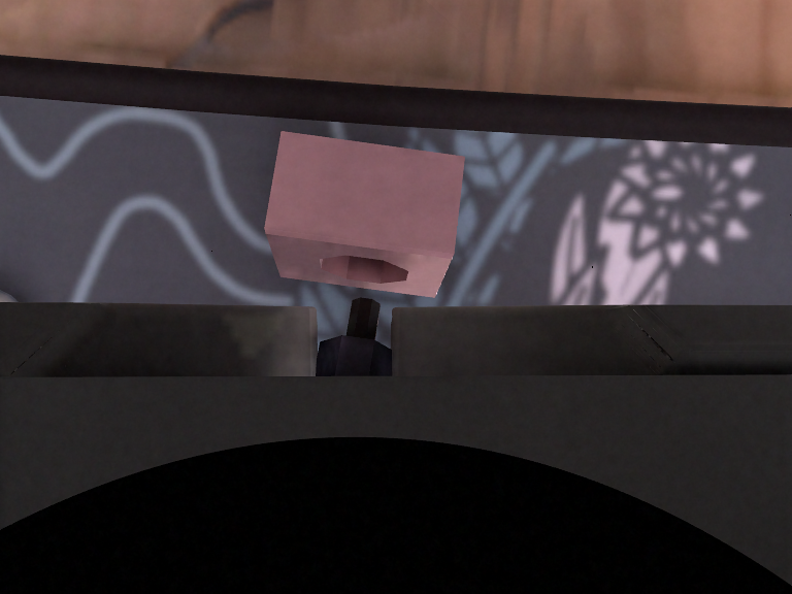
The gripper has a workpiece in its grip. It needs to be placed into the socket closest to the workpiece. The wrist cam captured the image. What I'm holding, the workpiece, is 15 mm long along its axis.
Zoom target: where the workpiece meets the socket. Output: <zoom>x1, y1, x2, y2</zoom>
<zoom>250, 160, 470, 380</zoom>
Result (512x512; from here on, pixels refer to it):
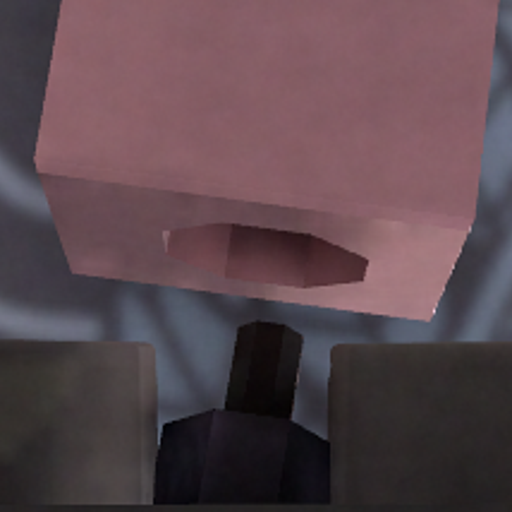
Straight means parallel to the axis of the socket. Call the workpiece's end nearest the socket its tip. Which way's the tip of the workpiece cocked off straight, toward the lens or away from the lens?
Away
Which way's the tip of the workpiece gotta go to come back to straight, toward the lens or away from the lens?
Toward
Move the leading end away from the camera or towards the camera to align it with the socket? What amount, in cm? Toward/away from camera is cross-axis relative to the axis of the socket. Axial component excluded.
towards, 0.59 cm
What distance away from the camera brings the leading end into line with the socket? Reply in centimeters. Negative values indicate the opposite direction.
-0.59
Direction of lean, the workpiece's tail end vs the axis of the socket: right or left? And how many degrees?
left, 2°
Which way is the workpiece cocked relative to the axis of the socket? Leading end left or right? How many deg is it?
right, 2°
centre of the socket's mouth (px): (265, 257)
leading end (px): (270, 337)
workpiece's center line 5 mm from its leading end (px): (257, 418)
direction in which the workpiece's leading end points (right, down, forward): [0.13, -0.87, 0.47]
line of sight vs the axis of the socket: 75°
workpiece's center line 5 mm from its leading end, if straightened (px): (258, 425)
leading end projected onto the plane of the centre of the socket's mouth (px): (277, 287)
